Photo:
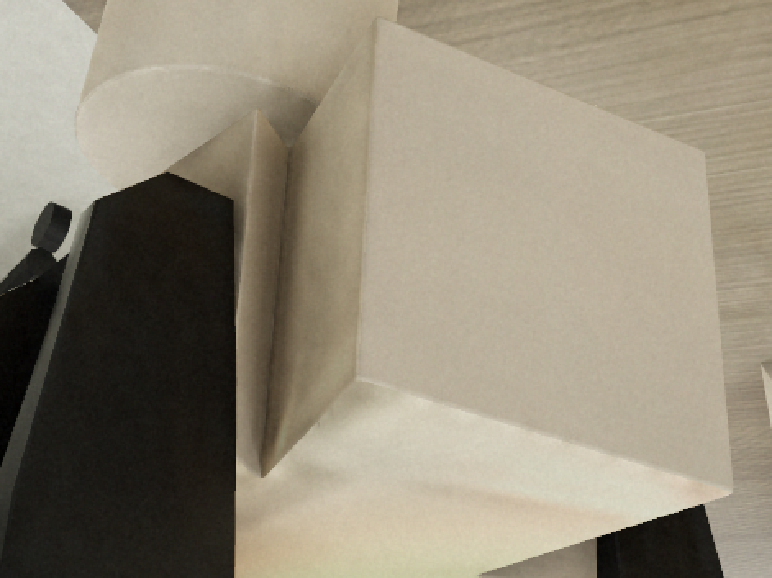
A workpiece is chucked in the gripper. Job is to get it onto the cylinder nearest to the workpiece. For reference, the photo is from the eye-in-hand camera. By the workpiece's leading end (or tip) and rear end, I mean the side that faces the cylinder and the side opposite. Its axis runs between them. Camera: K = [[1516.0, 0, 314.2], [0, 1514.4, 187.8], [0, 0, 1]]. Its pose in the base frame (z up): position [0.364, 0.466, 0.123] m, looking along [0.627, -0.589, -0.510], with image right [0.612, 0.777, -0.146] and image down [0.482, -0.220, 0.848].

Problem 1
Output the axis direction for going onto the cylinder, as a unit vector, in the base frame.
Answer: [0.00, 0.00, -1.00]

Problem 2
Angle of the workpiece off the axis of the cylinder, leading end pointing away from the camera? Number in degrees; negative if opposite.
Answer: 1

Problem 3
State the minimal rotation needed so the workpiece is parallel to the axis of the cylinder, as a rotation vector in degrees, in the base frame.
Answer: [4, -2, 0]

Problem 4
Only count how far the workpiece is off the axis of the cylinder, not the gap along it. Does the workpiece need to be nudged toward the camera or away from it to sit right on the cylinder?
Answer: Away from it

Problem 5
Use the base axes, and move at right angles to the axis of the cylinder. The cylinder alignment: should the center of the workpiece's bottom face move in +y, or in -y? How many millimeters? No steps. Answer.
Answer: -y, 11.9 mm

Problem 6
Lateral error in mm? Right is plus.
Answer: 14.5 mm

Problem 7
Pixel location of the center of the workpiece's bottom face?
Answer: (361, 247)

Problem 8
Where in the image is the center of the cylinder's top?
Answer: (222, 157)

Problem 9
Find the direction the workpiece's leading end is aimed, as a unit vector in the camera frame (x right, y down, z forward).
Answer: [0.06, -0.85, 0.53]

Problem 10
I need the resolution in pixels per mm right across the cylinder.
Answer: 10.3

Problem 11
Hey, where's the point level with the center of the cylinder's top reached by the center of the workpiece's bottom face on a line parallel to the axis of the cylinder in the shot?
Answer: (372, 173)
